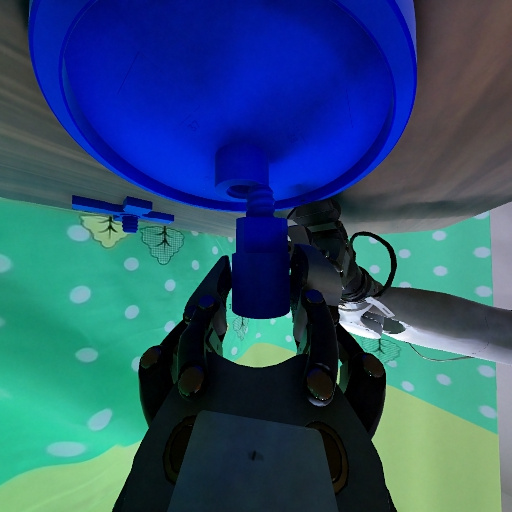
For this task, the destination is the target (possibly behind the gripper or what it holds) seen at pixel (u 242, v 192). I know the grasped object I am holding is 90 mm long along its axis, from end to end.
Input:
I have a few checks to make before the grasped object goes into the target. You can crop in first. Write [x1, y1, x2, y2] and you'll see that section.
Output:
[210, 170, 350, 310]
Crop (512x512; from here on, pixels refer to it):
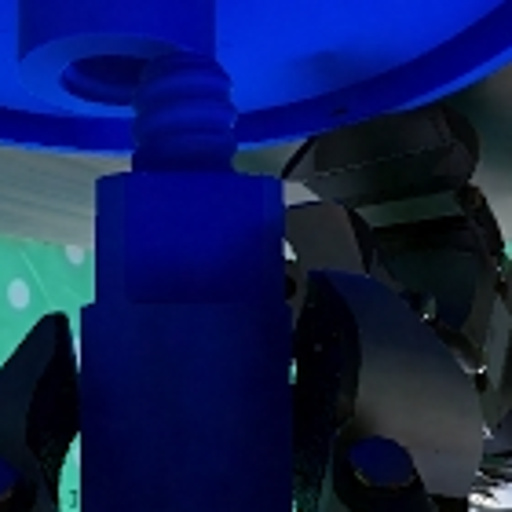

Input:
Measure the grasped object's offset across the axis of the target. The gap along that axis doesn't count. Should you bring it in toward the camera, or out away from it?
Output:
Out away from it

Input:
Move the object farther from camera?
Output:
Yes

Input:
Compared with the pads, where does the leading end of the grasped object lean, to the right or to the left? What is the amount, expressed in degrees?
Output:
1 degree right

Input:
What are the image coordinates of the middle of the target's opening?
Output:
(118, 83)

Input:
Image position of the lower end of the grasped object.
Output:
(183, 69)

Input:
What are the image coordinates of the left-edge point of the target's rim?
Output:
(60, 82)

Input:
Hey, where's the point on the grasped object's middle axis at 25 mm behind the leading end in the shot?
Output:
(183, 189)

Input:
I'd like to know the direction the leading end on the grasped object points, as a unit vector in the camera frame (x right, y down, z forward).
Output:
[0.00, -1.00, 0.02]

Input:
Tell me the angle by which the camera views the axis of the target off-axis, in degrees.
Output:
67

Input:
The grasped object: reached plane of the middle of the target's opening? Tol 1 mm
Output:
yes

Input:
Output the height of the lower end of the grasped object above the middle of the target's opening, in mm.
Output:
0.7

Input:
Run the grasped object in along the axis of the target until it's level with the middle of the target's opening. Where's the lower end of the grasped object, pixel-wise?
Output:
(183, 66)

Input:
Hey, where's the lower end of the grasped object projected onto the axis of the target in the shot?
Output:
(118, 86)

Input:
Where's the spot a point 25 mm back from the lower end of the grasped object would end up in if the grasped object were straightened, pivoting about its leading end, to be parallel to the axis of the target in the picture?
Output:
(183, 189)
